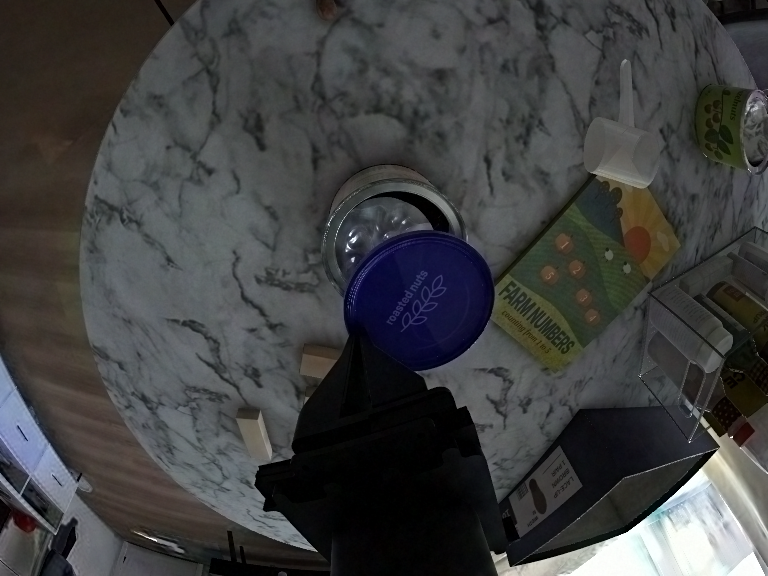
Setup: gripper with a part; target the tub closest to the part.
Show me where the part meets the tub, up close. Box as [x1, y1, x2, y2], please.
[190, 30, 520, 360]
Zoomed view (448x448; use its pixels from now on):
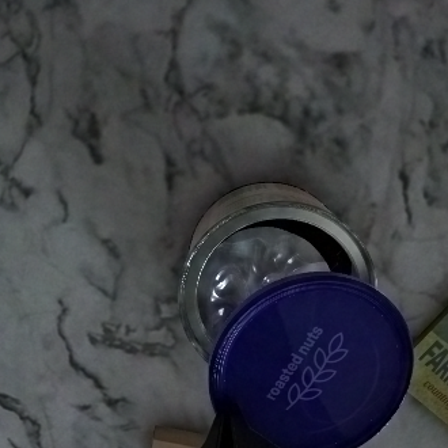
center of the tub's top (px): x=279, y=301
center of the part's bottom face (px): x=312, y=372
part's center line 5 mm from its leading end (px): x=315, y=377
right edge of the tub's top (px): x=376, y=272
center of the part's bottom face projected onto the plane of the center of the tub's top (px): x=307, y=356
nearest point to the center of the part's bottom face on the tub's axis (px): x=283, y=315
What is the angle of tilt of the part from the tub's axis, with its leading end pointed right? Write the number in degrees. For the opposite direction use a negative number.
-4
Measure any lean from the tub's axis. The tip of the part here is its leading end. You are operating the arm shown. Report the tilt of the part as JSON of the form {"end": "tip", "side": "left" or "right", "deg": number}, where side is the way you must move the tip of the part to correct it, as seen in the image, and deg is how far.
{"end": "tip", "side": "right", "deg": 4}
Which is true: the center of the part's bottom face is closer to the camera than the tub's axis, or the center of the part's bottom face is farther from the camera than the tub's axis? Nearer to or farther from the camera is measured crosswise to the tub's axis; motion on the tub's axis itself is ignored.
farther
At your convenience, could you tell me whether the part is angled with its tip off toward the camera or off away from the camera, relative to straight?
Away
